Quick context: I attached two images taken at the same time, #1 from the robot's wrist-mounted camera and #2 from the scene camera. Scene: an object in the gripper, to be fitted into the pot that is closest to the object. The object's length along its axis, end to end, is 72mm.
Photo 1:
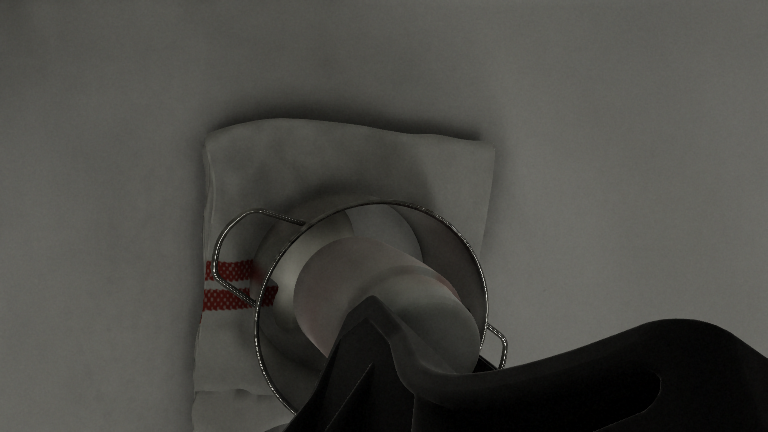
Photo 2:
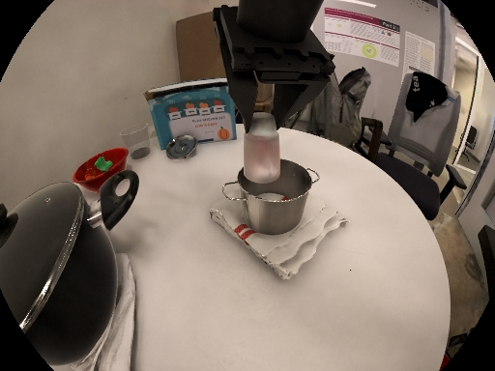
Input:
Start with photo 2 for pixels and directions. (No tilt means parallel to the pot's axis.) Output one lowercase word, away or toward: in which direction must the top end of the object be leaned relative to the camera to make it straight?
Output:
away
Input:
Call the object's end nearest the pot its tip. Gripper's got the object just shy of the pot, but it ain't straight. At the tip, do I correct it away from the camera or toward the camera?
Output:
Toward
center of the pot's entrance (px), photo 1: [377, 321]
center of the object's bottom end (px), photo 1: [354, 295]
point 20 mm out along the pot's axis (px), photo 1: [394, 337]
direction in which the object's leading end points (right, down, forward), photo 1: [-0.28, -0.15, 0.95]
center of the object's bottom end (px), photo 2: [261, 172]
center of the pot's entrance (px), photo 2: [274, 176]
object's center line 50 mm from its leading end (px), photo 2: [263, 135]
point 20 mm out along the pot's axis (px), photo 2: [275, 162]
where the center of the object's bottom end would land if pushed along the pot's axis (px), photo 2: [261, 176]
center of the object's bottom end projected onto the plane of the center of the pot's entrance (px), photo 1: [350, 291]
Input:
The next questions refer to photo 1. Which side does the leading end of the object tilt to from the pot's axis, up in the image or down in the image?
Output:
up
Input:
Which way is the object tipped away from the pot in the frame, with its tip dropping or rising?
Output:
rising
